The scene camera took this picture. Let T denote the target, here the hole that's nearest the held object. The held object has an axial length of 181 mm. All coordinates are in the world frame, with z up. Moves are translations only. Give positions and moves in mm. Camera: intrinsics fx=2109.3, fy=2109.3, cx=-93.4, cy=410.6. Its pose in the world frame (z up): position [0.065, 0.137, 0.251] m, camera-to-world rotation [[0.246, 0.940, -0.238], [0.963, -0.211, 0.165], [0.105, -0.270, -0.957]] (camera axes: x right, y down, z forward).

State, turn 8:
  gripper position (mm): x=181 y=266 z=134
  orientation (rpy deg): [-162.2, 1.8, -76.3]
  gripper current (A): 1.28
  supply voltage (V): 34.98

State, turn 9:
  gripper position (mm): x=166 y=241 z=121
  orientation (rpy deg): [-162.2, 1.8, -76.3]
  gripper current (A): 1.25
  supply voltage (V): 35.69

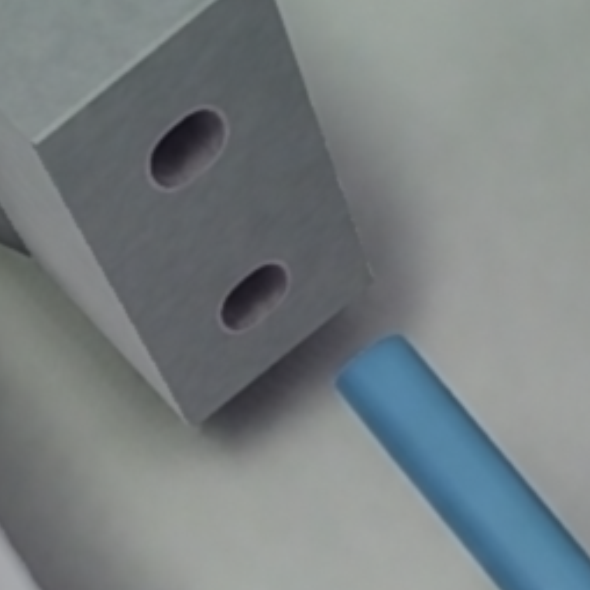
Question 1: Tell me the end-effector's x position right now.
166 mm

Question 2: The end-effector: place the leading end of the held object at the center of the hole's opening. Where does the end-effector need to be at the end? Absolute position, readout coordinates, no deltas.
x=136 y=238 z=100

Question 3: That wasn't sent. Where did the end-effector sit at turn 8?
x=181 y=266 z=134

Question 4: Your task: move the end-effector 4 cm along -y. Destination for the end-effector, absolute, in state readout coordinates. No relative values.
x=166 y=201 z=121

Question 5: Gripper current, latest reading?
1.25 A
